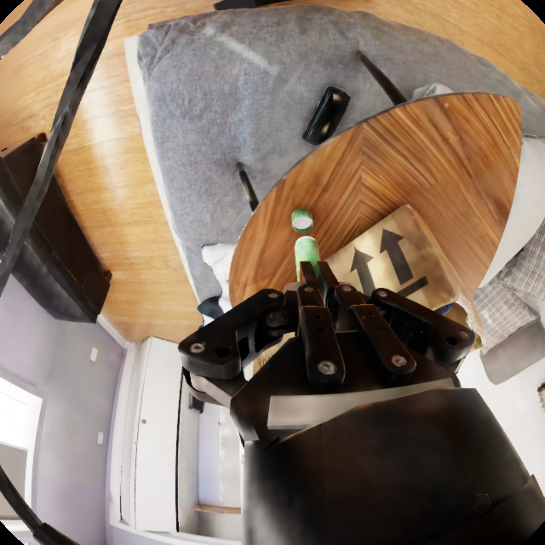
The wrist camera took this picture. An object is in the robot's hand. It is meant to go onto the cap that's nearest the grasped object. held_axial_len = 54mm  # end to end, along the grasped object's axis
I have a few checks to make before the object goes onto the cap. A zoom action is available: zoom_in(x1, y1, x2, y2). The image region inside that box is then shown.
zoom_in(240, 180, 340, 280)
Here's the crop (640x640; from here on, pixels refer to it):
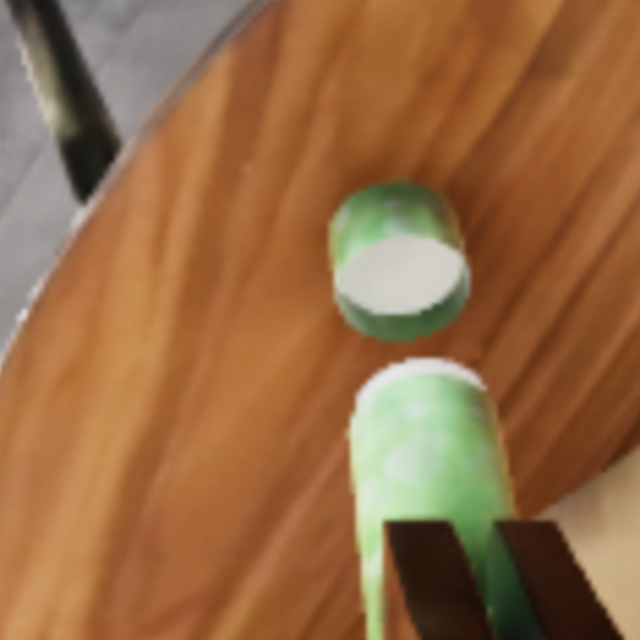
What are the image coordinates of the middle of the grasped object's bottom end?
[420, 402]
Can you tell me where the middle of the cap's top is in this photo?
[400, 268]
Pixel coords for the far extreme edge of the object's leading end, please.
[428, 447]
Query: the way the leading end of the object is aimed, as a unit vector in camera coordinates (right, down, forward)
[-0.02, -0.77, 0.64]
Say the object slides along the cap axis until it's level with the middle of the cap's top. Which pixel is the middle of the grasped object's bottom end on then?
[394, 258]
